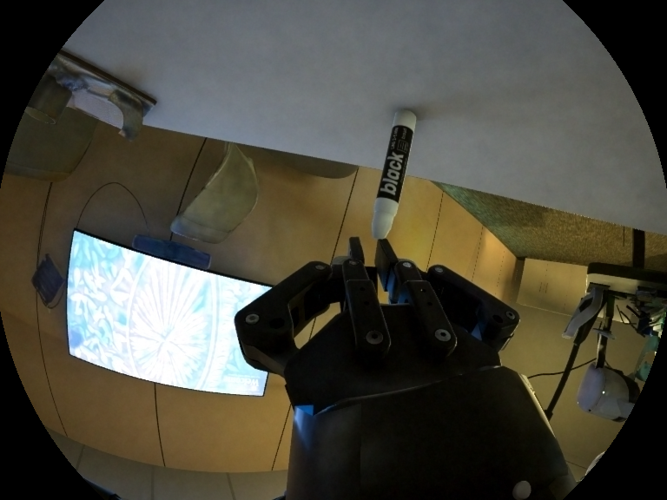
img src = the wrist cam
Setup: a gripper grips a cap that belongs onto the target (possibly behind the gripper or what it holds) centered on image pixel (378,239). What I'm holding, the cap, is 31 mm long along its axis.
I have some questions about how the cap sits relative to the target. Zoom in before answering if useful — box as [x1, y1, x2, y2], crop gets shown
[330, 200, 430, 300]
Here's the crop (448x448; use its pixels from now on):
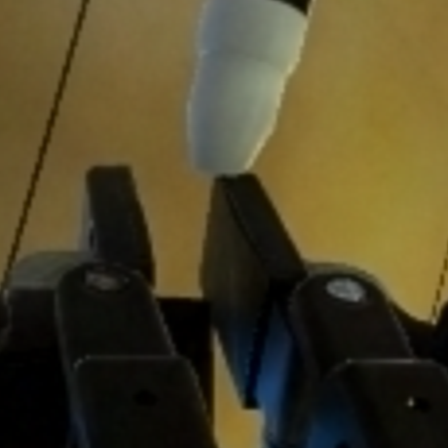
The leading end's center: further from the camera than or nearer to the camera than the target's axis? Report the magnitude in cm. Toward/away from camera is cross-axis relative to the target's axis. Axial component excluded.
Hard to tell from this view: probably between 0.30 cm nearer and 1.60 cm further. I'd look again from closer, or from another side.
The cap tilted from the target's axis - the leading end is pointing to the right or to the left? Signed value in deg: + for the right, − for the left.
-12.0
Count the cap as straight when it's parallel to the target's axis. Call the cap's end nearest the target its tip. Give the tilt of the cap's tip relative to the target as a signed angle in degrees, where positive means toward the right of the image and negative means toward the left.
-12.0°
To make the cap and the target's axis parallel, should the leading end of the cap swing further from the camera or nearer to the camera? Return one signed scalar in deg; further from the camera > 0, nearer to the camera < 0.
+2.0
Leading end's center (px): (164, 296)
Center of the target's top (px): (215, 176)
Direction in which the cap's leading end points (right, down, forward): [0.06, -1.00, 0.04]
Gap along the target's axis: 2.07 cm
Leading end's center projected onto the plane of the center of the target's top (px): (198, 173)
